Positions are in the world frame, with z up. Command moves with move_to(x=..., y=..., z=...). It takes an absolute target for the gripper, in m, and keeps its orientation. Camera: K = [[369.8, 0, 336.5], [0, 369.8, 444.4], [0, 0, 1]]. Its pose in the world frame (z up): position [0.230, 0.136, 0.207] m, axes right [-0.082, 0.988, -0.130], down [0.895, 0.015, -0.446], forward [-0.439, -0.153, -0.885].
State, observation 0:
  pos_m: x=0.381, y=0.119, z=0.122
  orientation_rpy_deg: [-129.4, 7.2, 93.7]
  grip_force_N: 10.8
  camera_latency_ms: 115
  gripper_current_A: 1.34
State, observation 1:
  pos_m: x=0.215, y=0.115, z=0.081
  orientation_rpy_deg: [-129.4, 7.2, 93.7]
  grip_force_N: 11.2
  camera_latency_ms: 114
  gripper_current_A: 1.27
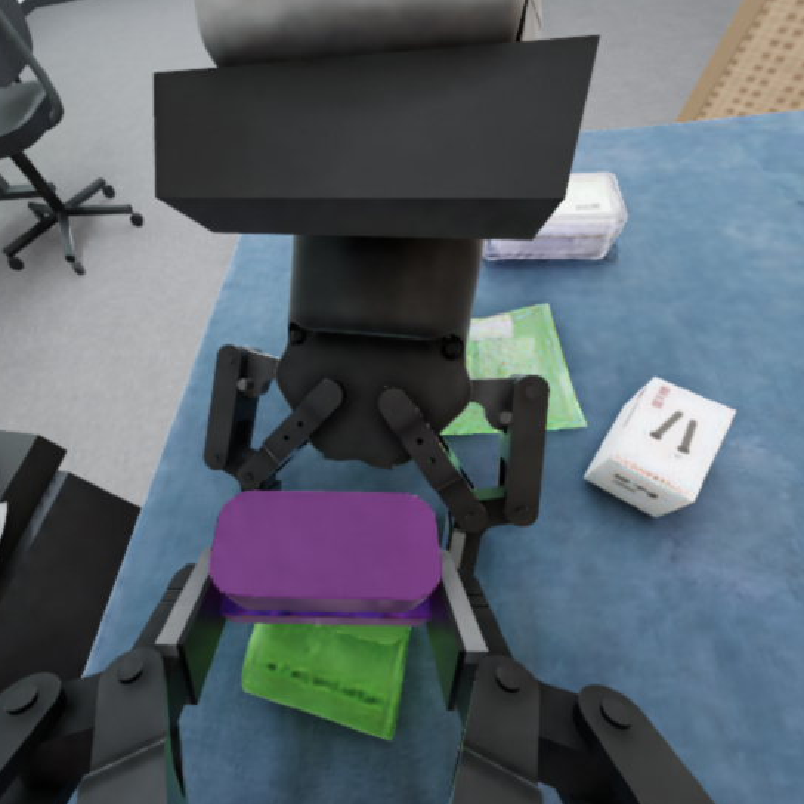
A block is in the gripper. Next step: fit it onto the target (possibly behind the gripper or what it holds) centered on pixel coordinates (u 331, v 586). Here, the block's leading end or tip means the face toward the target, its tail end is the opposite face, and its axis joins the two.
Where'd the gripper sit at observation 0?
x=0.381, y=0.119, z=0.122

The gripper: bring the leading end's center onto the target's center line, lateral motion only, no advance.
move_to(x=0.217, y=0.116, z=0.081)

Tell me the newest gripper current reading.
1.27 A
